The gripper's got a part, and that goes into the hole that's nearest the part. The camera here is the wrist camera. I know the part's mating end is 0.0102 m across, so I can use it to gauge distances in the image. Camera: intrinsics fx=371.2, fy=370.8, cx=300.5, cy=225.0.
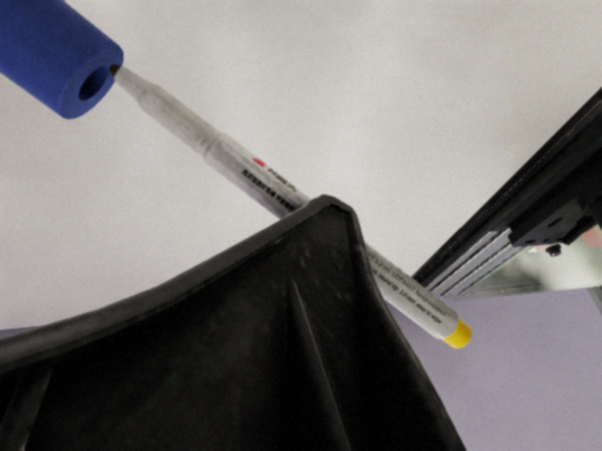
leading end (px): [111, 66]
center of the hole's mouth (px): [93, 83]
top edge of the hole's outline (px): [107, 66]
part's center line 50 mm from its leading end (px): [267, 187]
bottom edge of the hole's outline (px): [80, 100]
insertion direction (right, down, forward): [-0.76, -0.59, -0.25]
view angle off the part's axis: 70°
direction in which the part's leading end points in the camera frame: [-0.77, -0.59, -0.23]
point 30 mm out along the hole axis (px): [189, 156]
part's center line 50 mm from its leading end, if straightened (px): [266, 188]
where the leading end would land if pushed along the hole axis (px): [102, 60]
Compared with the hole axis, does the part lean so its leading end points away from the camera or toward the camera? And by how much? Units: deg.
away, 1°
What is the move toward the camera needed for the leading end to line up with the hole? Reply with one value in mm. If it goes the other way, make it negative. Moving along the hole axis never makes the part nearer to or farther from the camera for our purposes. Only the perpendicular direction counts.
-4.9
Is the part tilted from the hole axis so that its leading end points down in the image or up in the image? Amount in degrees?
down, 1°
